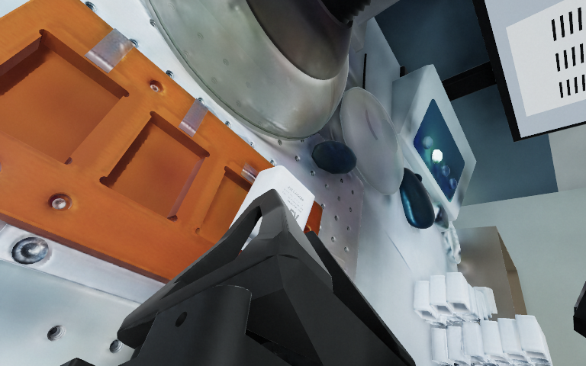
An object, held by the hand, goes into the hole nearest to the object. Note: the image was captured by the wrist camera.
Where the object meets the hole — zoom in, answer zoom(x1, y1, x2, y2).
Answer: zoom(150, 100, 360, 310)
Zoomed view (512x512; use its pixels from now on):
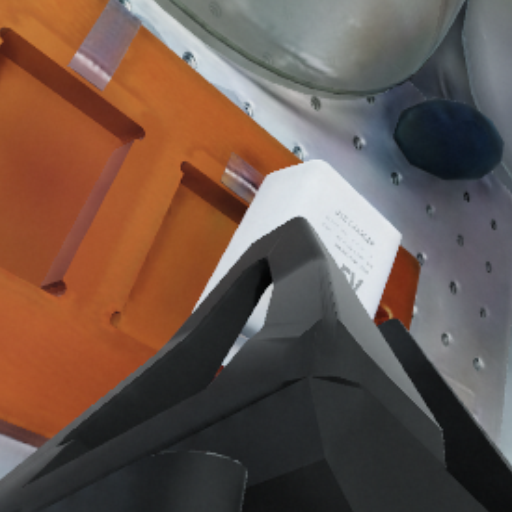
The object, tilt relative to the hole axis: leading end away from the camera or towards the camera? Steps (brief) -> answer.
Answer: If it were straight, the object would be seen about 43° from end-on
It's seen about 38° from end-on
Its back end leans 43 - 38 = 5° towards the camera, so its leading end points away from the camera
Answer: Away
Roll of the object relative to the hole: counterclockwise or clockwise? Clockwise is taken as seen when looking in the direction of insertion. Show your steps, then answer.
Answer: Across its leading end, its midline runs from (231, 370) to (306, 212)
Matched to the hole, that would run from (236, 373) to (302, 208)
So it's rolled about 4° clockwise
Answer: Clockwise
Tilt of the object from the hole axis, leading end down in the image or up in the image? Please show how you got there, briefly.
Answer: Leading end at (271, 285)
10 mm back along its center line: (297, 282)
If it were straight, that would be at (300, 279)
The difference has a component of 2.5 px down in the image
At about 4.24 px/mm, that's 2.5 / 4.24 = 0.6 mm
Its back end leans asin(0.6 / 10) = 3° that way, so its leading end points up in the image
Answer: Up
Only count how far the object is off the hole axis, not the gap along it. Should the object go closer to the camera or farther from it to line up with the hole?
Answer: Closer
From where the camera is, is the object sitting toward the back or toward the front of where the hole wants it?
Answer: back
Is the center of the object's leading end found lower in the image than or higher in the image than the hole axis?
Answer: Lower
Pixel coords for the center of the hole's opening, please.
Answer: (208, 273)
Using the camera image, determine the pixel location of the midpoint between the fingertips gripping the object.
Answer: (329, 285)
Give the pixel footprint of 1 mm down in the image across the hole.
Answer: 3.9
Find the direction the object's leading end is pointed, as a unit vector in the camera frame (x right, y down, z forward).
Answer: [-0.69, 0.16, 0.70]
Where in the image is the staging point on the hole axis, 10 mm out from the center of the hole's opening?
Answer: (234, 266)
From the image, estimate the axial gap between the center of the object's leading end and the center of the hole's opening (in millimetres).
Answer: 14.5 mm
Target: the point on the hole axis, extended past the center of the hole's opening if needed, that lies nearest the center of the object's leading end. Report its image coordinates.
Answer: (246, 263)
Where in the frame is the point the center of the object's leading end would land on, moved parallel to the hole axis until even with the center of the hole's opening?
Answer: (234, 293)
